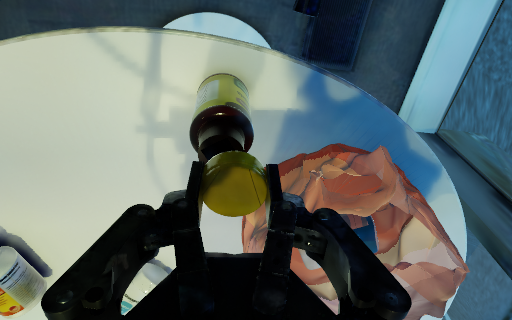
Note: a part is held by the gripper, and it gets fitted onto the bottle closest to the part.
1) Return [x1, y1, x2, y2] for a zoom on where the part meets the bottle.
[180, 90, 310, 220]
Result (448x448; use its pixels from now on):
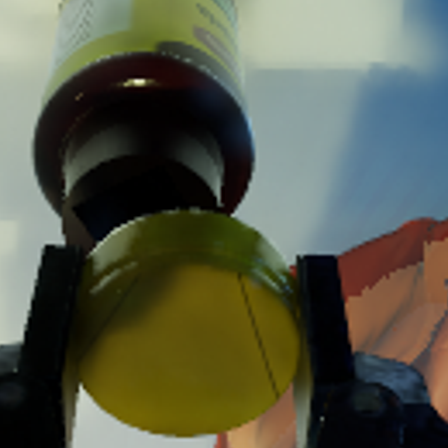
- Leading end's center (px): [186, 300]
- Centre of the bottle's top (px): [142, 224]
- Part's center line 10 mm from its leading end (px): [186, 335]
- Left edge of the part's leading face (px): [76, 299]
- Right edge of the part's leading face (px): [295, 301]
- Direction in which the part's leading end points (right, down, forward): [-0.06, -0.57, 0.82]
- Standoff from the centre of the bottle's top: 28.2 mm
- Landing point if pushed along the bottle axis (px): [184, 217]
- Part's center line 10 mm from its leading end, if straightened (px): [187, 334]
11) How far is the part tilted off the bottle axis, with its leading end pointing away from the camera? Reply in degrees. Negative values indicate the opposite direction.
-1
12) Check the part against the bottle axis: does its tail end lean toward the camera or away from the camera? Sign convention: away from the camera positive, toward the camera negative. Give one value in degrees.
1
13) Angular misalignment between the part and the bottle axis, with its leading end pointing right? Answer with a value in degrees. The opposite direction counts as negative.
1
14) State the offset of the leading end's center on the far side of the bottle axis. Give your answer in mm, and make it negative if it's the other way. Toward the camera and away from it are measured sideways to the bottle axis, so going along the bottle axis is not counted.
-1.7
